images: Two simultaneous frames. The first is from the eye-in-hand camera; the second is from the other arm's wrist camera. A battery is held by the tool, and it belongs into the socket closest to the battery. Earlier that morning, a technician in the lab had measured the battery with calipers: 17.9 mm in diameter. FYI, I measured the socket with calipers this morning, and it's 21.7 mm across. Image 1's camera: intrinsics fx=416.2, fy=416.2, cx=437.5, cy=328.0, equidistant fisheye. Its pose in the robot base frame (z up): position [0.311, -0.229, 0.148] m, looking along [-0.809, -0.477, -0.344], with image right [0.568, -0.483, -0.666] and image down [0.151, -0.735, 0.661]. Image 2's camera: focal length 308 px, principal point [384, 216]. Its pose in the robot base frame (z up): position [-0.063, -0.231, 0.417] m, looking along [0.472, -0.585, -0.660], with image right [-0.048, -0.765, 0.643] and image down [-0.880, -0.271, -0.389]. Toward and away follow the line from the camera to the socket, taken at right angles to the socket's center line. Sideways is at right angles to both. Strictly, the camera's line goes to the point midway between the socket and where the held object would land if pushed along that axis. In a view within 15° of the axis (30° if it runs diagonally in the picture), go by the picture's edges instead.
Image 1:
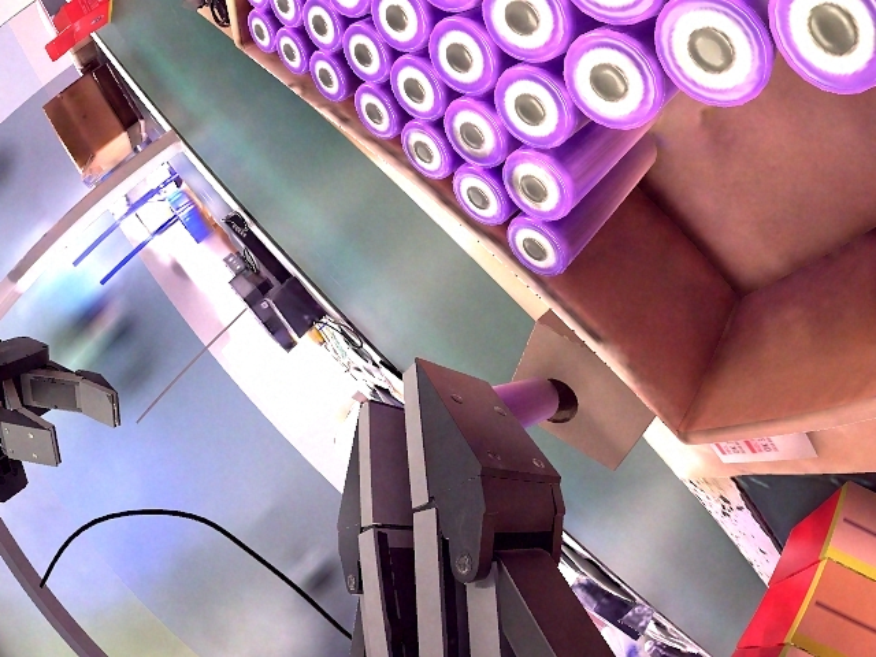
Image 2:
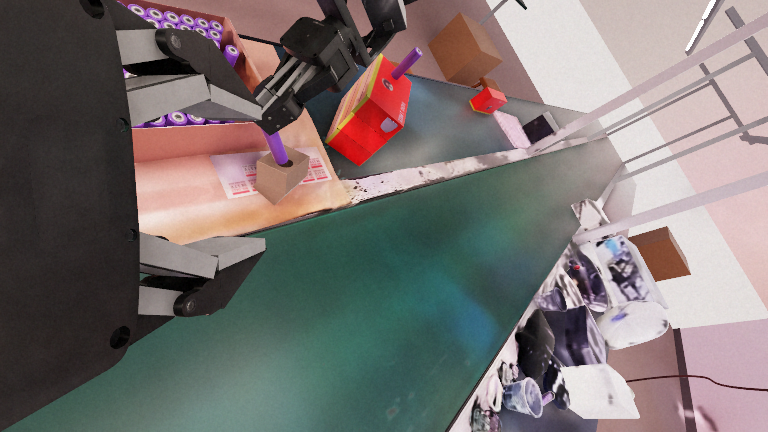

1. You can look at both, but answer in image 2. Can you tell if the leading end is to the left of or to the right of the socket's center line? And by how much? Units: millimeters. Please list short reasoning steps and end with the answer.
Leading end at [281, 160], socket at [285, 162]
Gap along the axis ≈ 5.4 mm
Pushed straight in, it lands at [281, 163]
Its miss has a component of 3.2 px left
Scale that way ≈ 0.77 px/mm
Offset = 3.2 / 0.77 = 4.2 mm
So: Left, 4.2 mm

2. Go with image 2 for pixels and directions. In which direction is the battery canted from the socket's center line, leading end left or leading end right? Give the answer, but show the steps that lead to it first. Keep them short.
Leading end at [281, 160]
30 mm back along its center line: [274, 142]
If it were straight, that would be at [283, 141]
The difference has a component of 8.7 px left
At about 0.83 px/mm, that's 8.7 / 0.83 = 10.5 mm
Its rear end leans asin(10.5 / 30) = 20° that way, so its leading end points right
So: Right

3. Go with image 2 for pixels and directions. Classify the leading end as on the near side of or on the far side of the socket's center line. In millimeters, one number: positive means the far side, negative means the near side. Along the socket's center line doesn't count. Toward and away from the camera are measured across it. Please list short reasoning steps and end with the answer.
Image 2: leading end at [281, 160], socket at [285, 162]
Image 1: leading end at [540, 398], socket at [553, 401]
Let g be the gap along the axis, d the offset away from image 2's camera, and s the offset to the right in image 2
s ≈ -4.2 mm
In image 2 it looks 2.6 mm out along the axis: 0.83 g + 0.56 d = 2.6
In image 1 it looks 2.3 mm out along the axis: 0.61 g - 0.48 d + 0.63 s = 2.3
Solving: g = 5.4 mm, d = -3.4 mm
So: -3.4

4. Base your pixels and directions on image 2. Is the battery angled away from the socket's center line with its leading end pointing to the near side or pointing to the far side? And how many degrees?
Far side, 4°
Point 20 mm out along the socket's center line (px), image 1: [534, 427]
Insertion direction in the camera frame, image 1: [0.57, -0.36, 0.74]
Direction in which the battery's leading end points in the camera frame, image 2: [0.07, 0.65, 0.76]
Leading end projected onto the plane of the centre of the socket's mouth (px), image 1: [545, 392]
